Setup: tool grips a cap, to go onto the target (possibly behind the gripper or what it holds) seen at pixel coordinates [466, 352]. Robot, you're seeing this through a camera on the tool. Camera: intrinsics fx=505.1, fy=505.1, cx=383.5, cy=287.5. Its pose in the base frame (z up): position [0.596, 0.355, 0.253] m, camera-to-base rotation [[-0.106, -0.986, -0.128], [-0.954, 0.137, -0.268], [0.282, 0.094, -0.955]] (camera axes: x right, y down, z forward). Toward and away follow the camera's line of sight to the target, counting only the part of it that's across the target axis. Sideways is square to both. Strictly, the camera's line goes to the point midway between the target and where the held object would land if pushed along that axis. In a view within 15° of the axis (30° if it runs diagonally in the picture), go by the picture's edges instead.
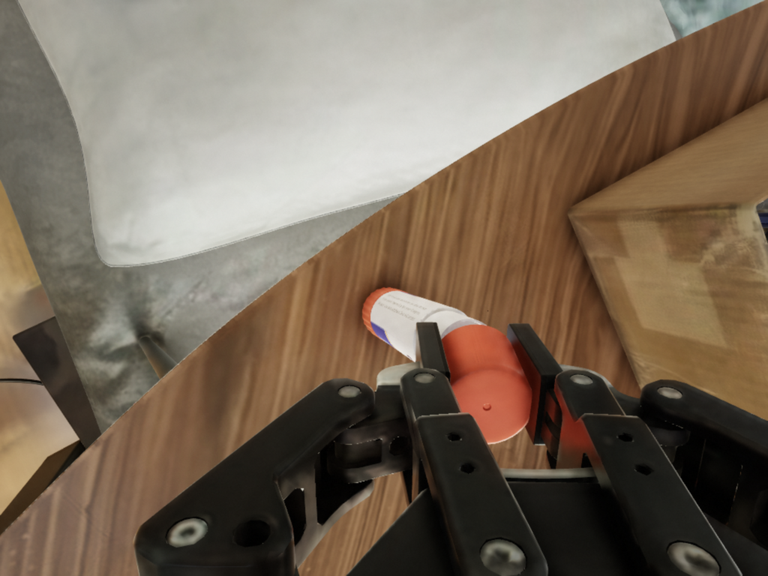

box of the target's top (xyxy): [435, 318, 497, 384]
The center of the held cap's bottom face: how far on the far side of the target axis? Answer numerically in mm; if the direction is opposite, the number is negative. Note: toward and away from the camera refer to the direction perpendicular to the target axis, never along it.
-0.9
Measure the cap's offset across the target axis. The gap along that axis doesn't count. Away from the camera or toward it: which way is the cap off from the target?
toward
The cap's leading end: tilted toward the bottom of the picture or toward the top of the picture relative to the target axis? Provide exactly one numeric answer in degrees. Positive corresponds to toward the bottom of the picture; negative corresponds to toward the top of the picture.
-22
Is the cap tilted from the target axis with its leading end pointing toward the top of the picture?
yes
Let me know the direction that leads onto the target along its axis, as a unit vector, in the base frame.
[0.00, 0.00, -1.00]
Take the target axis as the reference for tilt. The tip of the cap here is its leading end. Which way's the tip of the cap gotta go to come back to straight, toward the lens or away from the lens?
Toward
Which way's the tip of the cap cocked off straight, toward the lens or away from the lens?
Away
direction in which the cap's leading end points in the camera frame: [0.02, -0.37, 0.93]
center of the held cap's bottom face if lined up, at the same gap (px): [477, 357]
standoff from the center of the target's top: 8.2 mm
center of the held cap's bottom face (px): [473, 360]
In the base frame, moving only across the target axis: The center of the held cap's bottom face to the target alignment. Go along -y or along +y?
-y
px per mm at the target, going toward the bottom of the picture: 2.9
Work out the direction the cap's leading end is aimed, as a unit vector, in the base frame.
[0.24, -0.32, -0.92]
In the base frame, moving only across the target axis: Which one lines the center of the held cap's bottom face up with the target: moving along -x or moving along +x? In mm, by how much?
0.9 mm +x
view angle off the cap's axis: 31°
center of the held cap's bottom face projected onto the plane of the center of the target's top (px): [462, 355]
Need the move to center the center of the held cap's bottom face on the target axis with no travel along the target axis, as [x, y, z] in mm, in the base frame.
[0.9, -1.7, 0.0]
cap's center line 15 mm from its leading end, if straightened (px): [496, 372]
